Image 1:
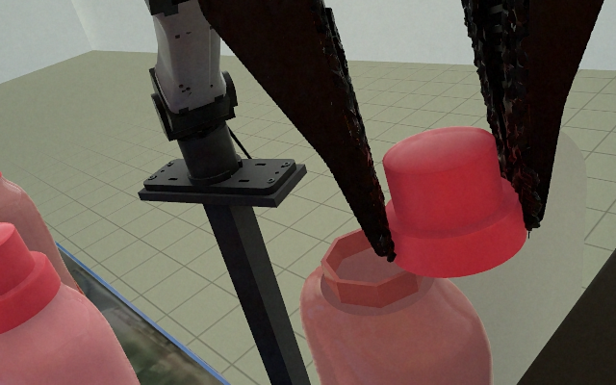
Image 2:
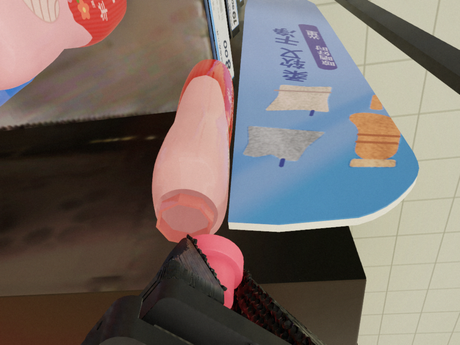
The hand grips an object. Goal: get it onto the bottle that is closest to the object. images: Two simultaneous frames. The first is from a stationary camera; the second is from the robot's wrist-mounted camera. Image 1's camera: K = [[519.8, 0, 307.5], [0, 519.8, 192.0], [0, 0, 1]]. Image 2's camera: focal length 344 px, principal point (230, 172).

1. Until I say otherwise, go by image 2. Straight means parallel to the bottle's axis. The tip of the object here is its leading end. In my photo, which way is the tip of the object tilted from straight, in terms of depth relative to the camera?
Away from the camera
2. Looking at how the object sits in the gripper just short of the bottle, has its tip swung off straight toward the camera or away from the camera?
Its tip has swung 5° away from the camera.
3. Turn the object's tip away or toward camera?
toward
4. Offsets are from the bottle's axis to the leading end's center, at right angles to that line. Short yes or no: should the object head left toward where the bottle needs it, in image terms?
Yes
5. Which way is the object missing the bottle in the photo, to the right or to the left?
It's missing it to the right.
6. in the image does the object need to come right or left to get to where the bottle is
left
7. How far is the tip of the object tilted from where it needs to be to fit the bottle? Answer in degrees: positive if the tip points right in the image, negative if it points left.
+2°
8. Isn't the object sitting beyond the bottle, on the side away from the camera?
Yes
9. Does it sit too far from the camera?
Yes.
